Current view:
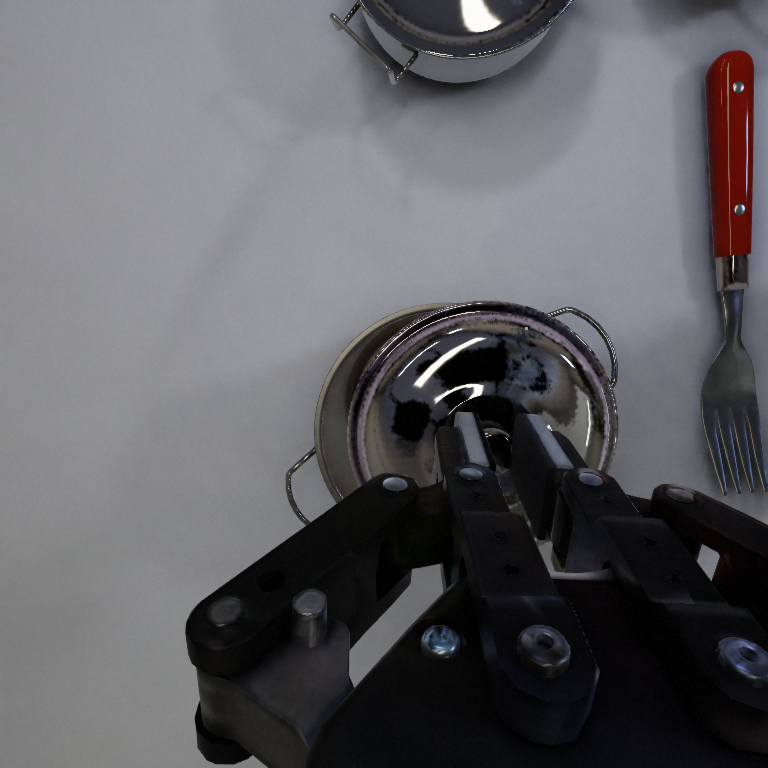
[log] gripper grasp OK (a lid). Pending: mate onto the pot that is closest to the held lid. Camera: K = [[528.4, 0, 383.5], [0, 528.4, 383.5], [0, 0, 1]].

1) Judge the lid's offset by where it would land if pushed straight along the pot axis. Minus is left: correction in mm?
-13.0 mm

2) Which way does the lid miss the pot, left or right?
right

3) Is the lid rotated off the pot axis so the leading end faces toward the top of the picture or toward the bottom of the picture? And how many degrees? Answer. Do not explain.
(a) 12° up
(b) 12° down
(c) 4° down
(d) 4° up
d

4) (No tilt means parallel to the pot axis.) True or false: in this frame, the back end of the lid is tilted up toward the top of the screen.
False

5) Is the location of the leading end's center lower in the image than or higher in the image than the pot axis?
higher

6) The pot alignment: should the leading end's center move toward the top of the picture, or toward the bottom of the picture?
down

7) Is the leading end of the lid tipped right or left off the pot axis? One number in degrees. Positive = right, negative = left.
-2

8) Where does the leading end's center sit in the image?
x=481, y=436

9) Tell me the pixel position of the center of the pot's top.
x=444, y=435

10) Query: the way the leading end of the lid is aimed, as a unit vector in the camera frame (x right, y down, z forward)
[0.01, -0.20, 0.98]

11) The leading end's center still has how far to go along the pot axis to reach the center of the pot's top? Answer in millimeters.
Unclear from nearly end-on: probably 0 to 14 mm. A side view would settle it.

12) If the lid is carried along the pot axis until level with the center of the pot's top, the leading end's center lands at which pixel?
x=479, y=433
